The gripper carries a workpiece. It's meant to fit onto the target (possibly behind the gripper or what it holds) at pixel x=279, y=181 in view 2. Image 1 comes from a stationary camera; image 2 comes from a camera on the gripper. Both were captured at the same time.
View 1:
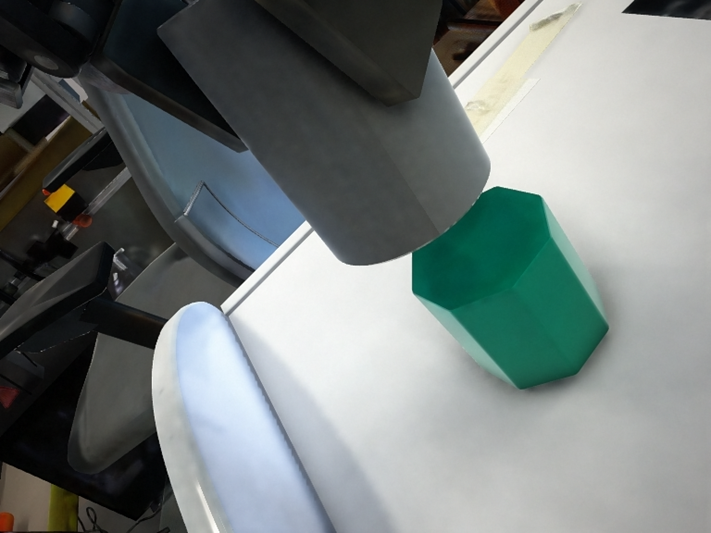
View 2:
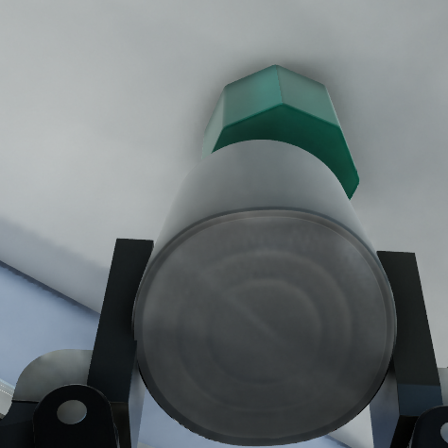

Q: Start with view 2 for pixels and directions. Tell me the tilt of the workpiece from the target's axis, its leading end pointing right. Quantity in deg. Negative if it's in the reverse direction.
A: 0
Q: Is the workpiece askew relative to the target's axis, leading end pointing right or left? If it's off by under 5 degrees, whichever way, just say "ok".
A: ok
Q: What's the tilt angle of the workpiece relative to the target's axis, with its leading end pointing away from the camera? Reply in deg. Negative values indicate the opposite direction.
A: 9
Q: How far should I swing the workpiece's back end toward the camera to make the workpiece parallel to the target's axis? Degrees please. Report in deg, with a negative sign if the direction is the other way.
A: -9
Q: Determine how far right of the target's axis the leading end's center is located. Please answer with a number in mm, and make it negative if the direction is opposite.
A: -5.8
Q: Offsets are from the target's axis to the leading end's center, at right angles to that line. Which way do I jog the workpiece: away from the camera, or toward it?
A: toward
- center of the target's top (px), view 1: (474, 243)
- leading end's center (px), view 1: (409, 205)
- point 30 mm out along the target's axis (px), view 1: (411, 162)
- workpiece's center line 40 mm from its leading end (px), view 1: (313, 59)
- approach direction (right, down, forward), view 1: [0.58, 0.59, 0.55]
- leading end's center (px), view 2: (260, 229)
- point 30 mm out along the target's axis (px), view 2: (285, 231)
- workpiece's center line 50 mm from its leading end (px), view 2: (262, 308)
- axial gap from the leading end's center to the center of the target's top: 20.6 mm
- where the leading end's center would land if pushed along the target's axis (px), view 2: (257, 195)
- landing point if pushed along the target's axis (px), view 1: (451, 257)
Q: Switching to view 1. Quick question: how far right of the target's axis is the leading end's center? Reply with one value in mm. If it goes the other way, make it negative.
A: -6.6
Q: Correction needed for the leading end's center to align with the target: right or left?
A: right
